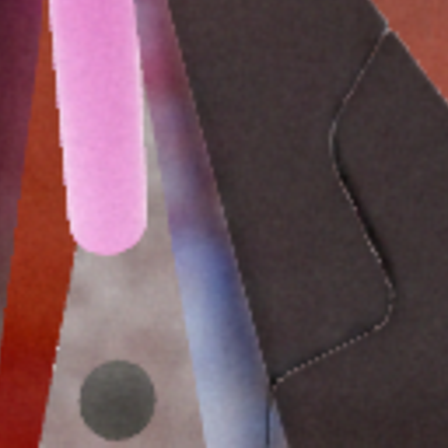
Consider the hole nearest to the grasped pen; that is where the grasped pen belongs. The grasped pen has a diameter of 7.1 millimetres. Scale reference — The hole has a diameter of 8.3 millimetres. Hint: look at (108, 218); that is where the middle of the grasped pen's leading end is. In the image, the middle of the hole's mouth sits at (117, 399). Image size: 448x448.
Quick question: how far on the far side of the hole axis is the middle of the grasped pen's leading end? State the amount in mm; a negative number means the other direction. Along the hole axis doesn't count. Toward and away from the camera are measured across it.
-2.6

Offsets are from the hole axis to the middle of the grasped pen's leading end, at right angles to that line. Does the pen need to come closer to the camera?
No.
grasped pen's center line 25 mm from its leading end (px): (94, 22)
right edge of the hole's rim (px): (156, 396)
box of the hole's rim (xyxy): [78, 360, 156, 440]
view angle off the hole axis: 29°
